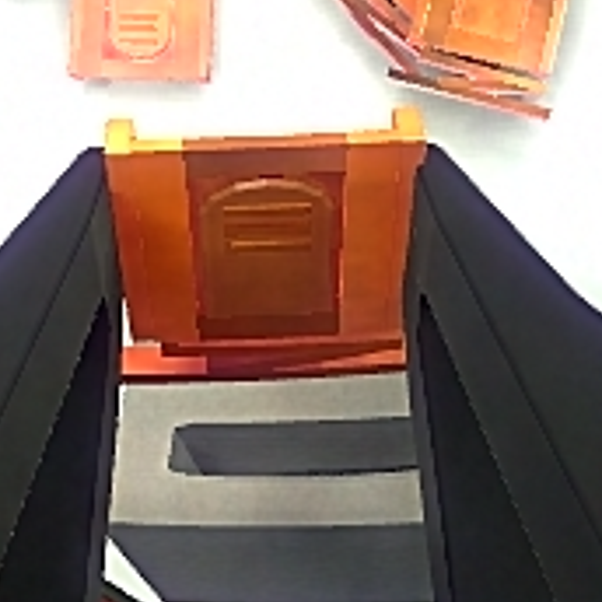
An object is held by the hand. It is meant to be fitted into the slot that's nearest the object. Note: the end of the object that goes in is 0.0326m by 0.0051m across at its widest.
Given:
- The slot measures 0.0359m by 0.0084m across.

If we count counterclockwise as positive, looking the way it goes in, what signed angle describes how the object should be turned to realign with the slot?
-8°
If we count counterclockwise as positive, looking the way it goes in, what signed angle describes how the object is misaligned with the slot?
8°
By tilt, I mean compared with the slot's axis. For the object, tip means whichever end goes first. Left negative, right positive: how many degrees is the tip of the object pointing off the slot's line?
-12°
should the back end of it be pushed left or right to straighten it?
left
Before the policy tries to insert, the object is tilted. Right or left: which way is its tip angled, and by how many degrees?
Left, 12 degrees
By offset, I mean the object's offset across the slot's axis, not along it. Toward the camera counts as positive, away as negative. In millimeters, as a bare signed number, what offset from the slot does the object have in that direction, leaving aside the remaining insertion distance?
1.5
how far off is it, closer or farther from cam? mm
closer, 1.5 mm
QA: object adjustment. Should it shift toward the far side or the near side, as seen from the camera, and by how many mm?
Far side, 1.5 mm
